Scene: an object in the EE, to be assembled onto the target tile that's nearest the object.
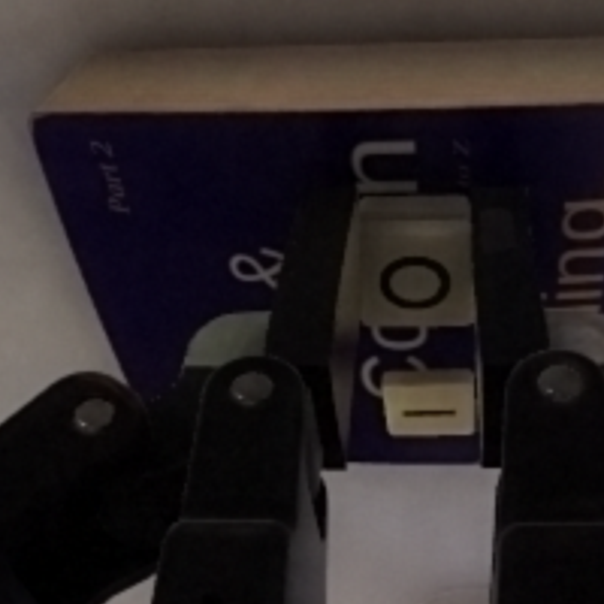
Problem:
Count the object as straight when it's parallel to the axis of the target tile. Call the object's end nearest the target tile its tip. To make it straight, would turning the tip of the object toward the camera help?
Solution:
Yes
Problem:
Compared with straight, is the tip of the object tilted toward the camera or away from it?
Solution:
The tip is tilted 9.6° away from the camera.
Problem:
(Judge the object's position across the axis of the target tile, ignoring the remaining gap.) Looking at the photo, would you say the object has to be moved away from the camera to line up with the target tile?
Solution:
Yes
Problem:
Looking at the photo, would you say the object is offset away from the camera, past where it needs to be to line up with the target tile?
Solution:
No
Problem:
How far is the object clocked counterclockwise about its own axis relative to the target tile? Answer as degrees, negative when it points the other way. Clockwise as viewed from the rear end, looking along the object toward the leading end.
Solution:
0.0
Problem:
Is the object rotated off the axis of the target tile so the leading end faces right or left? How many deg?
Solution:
0.0 deg
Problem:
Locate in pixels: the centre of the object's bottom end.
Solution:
(416,268)
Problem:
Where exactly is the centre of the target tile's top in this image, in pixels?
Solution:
(415,252)
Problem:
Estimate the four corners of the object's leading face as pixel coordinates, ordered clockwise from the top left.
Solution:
(355,221), (473,218), (473,312), (363,314)
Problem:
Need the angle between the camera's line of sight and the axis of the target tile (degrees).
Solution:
42.3 deg
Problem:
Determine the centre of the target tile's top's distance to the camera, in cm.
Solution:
14.3 cm
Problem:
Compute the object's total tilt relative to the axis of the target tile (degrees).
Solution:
9.6 deg
